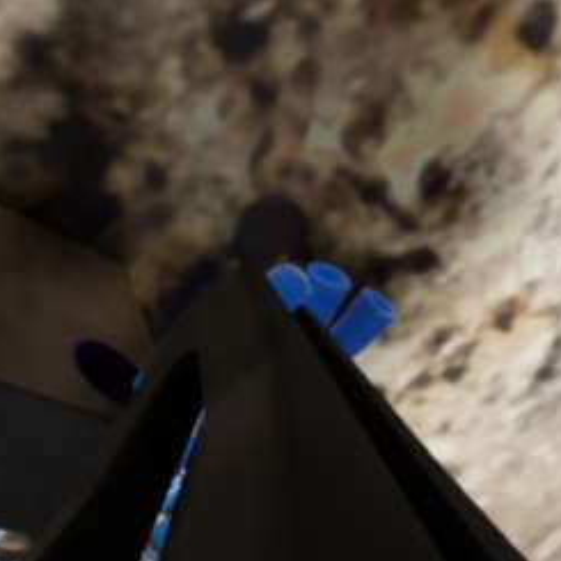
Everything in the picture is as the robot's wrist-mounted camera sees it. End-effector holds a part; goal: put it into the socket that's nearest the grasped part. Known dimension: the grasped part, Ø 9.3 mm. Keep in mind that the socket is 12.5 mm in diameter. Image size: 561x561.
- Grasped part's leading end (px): x=158, y=401
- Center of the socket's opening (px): x=111, y=372
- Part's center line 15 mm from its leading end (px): x=231, y=336
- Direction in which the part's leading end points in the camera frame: [-0.71, 0.63, 0.30]
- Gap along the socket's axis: 3.0 mm
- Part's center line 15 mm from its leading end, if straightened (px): x=225, y=328
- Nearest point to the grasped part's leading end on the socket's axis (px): x=124, y=358
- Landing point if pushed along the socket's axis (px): x=145, y=415

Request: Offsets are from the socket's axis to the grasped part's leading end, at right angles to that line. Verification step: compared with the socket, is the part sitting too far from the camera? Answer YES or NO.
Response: NO

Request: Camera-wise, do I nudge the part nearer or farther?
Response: farther

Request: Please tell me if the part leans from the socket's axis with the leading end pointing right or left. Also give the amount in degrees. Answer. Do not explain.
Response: 5° left

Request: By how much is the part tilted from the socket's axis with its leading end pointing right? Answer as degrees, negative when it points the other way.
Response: -5

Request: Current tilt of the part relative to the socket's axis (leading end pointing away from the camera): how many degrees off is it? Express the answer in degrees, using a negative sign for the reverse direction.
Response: 3

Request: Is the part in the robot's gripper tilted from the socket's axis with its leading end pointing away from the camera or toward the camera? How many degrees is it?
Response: 3° away
